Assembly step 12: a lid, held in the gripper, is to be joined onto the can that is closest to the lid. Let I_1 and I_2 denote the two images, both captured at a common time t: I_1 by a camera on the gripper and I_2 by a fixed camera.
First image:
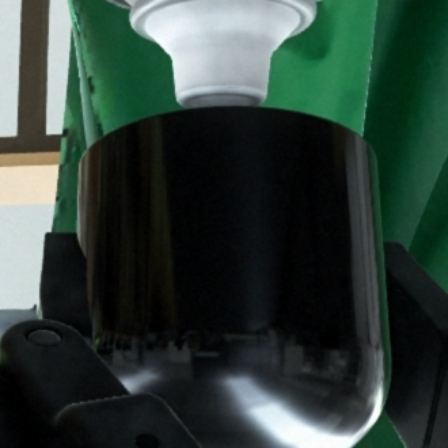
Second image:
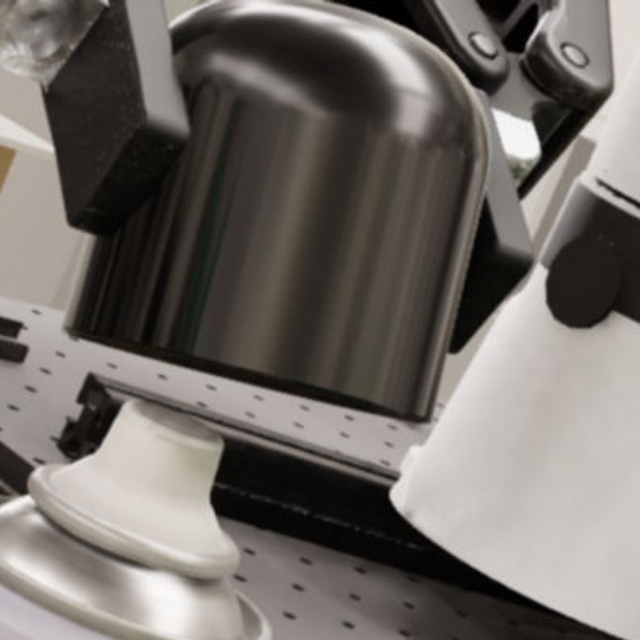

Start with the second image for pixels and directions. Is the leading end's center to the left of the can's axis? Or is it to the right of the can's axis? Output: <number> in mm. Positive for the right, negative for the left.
7

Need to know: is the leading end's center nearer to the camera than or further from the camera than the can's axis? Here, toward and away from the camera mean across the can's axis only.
nearer

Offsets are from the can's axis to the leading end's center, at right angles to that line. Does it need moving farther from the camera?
Yes.

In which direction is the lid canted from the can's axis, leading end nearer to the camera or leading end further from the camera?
nearer

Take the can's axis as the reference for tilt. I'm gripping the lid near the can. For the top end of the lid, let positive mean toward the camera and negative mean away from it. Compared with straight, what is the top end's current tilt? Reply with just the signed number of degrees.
-12.2

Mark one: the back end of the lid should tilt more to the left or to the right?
right

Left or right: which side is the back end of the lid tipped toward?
Left
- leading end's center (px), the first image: [222, 173]
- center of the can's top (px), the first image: [220, 103]
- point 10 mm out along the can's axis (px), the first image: [220, 158]
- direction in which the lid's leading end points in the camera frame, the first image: [0.07, -0.92, 0.39]
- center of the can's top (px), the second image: [175, 420]
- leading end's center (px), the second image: [245, 378]
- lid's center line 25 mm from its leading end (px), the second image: [289, 205]
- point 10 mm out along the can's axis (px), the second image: [202, 356]
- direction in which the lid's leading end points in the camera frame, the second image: [-0.24, 0.97, -0.01]
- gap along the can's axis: 11 mm
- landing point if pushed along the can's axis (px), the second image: [215, 449]
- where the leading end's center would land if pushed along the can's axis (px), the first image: [222, 116]

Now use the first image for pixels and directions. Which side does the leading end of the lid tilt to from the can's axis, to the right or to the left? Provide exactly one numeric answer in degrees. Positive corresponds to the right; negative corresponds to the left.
-1.0

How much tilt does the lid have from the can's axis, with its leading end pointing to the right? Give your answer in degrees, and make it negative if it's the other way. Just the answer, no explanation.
-1.0
